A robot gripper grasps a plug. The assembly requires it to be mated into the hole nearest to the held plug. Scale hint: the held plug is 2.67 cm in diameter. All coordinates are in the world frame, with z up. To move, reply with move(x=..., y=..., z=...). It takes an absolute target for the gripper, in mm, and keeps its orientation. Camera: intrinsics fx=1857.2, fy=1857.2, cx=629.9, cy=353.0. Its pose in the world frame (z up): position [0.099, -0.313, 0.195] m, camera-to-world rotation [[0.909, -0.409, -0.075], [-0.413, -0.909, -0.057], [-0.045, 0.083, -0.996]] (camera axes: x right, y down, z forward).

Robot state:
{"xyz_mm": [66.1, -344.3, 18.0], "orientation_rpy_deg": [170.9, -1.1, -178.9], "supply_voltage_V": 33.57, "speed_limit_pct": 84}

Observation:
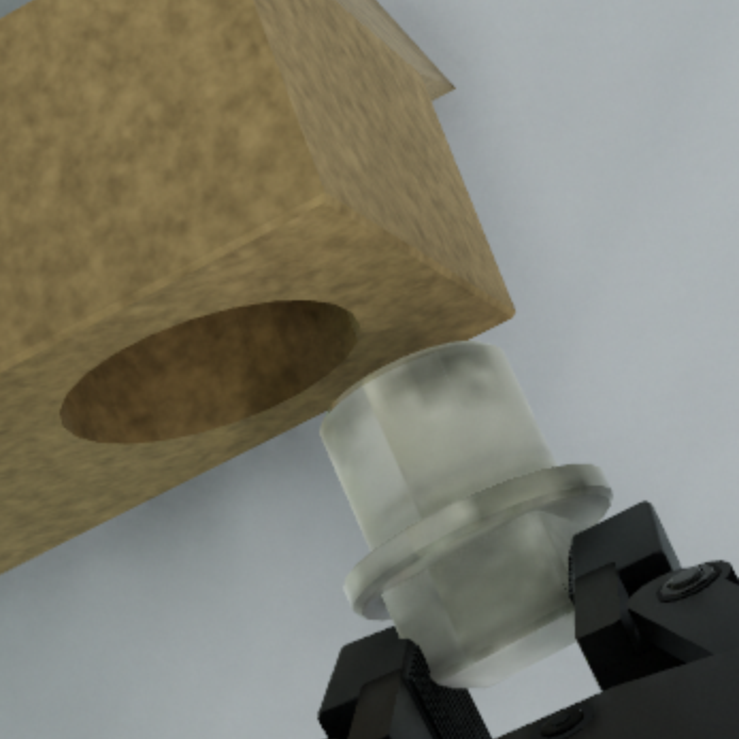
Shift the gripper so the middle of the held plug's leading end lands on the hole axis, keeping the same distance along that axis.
move(x=48.9, y=-343.2, z=21.0)
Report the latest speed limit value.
84%
